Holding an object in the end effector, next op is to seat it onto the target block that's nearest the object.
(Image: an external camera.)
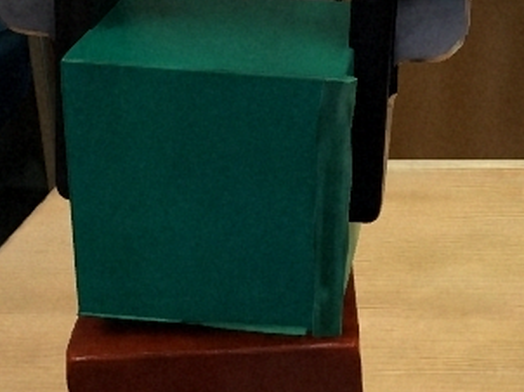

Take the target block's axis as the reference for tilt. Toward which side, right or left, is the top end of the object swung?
right
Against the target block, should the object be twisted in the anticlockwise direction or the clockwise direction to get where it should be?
anticlockwise
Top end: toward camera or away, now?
toward
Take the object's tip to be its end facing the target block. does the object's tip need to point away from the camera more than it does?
no
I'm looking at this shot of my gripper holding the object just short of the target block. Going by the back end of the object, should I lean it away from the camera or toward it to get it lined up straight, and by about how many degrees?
Away from the camera, 3.7°
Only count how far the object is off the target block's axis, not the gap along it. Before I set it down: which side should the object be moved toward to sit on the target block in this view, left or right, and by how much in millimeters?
Left, 2.5 millimeters
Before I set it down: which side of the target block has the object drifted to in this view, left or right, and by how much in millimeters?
Right, 2.5 millimeters
